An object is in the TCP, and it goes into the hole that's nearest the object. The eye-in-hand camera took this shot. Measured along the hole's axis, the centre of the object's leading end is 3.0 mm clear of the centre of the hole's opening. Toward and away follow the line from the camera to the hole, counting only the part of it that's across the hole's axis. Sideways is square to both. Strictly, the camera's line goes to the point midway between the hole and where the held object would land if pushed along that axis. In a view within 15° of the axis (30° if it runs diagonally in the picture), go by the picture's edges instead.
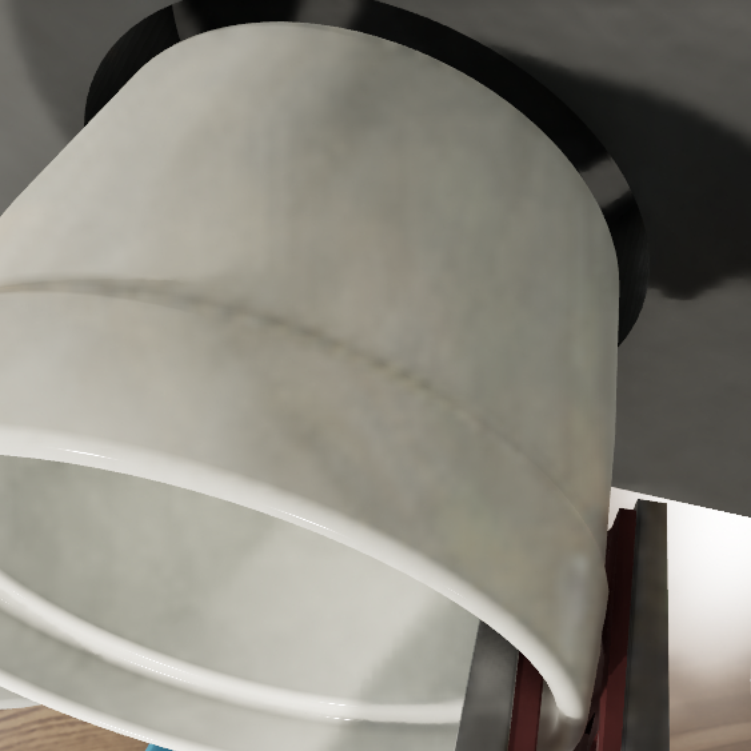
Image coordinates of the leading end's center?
(374, 236)

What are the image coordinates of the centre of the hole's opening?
(373, 238)

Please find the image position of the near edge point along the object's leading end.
(438, 50)

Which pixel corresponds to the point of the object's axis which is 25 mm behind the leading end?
(320, 374)

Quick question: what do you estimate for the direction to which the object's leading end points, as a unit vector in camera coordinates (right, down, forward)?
[0.17, -0.84, 0.51]

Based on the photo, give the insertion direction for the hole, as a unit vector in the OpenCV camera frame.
[0.15, -0.86, 0.49]

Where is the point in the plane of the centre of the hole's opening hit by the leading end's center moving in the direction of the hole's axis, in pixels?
(379, 220)

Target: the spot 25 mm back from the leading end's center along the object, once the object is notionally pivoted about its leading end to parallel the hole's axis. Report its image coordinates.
(325, 378)

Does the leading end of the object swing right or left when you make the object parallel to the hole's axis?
Left

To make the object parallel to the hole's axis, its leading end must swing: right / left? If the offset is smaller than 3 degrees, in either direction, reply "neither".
neither

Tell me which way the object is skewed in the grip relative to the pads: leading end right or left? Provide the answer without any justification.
Right

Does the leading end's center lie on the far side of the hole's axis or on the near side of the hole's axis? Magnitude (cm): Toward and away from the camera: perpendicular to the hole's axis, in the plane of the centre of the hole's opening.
0.42 cm to the near side

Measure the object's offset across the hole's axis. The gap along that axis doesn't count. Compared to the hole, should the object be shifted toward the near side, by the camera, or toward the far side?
Toward the far side, 4.2 mm.

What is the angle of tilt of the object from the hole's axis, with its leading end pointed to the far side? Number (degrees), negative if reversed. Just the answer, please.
1

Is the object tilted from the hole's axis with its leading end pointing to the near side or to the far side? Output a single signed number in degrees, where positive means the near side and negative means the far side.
-1

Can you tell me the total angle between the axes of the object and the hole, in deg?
2
